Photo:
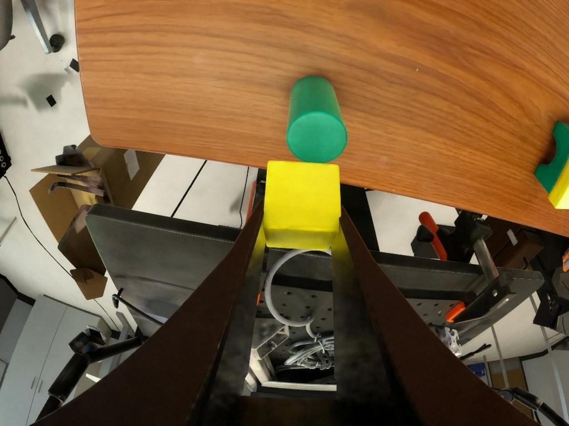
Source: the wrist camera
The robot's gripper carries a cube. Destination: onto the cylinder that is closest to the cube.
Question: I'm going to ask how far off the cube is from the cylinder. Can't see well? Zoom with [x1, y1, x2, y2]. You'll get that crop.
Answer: [210, 80, 400, 270]
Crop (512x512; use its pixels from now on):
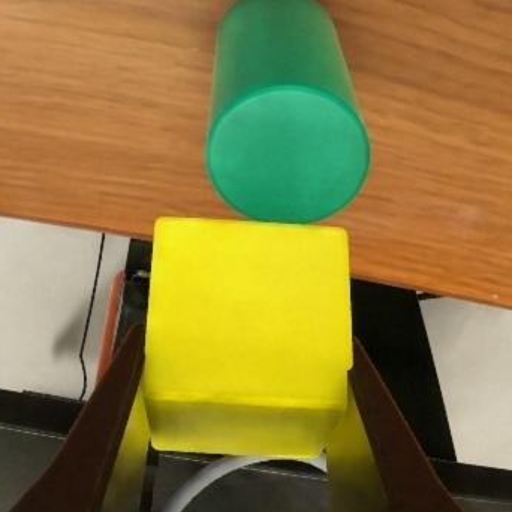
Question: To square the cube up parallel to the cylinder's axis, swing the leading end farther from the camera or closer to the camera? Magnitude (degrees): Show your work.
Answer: Leading end at (245, 264)
20 mm back along its center line: (241, 379)
If it were straight, that would be at (244, 347)
The difference has a component of 40.4 px farther from the camera
At about 4.75 px/mm, that's 40.4 / 4.75 = 8.5 mm
Its back end leans asin(8.5 / 20) = 25° that way, so its leading end points closer to the camera
So: Farther, 25°
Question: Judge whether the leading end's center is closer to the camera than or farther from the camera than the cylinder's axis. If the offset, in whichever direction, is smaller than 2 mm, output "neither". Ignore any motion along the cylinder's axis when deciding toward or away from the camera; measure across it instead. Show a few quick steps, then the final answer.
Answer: Leading end at (245, 264), cylinder at (288, 160)
Gap along the axis ≈ 18.1 mm
Pushed straight on, it lands at (246, 206)
Its miss has a component of 44.2 px farther from the camera
Scale that way ≈ 4.72 px/mm
Offset = 44.2 / 4.72 = 9.4 mm
So: Farther
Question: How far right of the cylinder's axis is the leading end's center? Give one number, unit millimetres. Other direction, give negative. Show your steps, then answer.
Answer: Leading end at (245, 264), cylinder at (288, 160)
Gap along the axis ≈ 18.1 mm
Pushed straight on, it lands at (246, 206)
Its miss has a component of 43.6 px left
Scale that way ≈ 5.56 px/mm
Offset = 43.6 / 5.56 = 7.8 mm
So: -7.8
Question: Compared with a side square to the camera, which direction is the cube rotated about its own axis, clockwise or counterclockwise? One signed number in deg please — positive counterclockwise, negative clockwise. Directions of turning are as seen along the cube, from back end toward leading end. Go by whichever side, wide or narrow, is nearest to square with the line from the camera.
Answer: -3
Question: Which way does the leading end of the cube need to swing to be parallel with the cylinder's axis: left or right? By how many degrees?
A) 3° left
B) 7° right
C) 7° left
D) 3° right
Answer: A
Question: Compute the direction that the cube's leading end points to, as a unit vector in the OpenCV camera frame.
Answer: [0.06, -0.93, 0.35]
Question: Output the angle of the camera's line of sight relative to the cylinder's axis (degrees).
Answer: 29°
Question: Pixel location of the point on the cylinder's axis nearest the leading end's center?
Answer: (293, 216)
